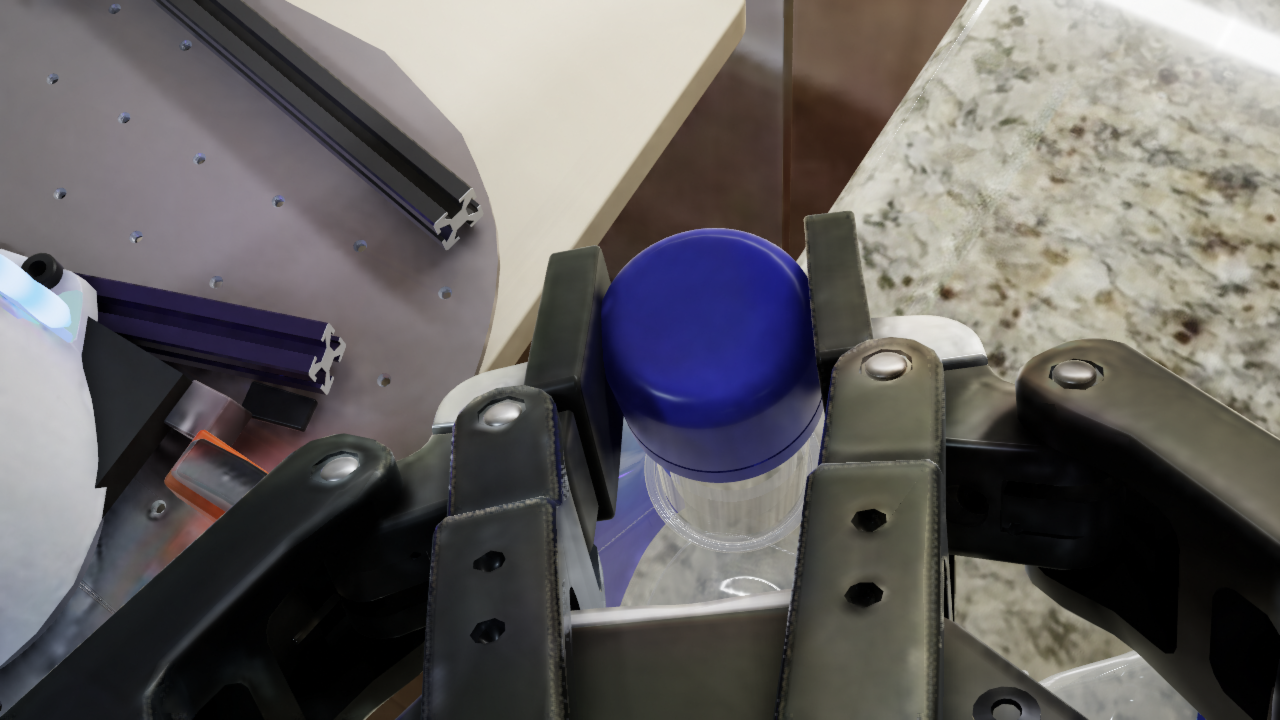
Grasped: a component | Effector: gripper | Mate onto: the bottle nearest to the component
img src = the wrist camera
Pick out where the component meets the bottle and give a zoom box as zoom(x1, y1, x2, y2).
zoom(550, 200, 920, 570)
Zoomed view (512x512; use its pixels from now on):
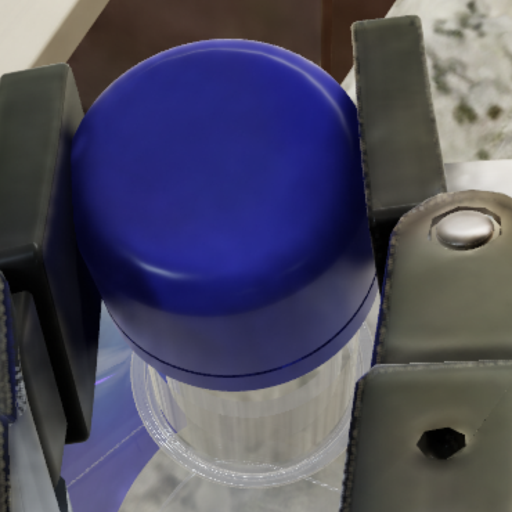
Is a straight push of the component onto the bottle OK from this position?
Not yet. Tilt the component's tail end 4° right and 6° toward the camera, pivoting on its lower end. Then guide it straight on.
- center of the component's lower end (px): (240, 262)
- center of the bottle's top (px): (248, 310)
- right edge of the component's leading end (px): (382, 242)
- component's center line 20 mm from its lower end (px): (214, 167)
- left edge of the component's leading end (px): (102, 281)
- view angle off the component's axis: 28°
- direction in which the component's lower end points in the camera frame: [0.18, 0.47, 0.86]
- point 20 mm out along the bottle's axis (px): (241, 244)
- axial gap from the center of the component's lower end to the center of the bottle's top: 14 mm
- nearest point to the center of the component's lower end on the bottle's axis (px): (244, 264)
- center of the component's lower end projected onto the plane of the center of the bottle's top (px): (245, 308)
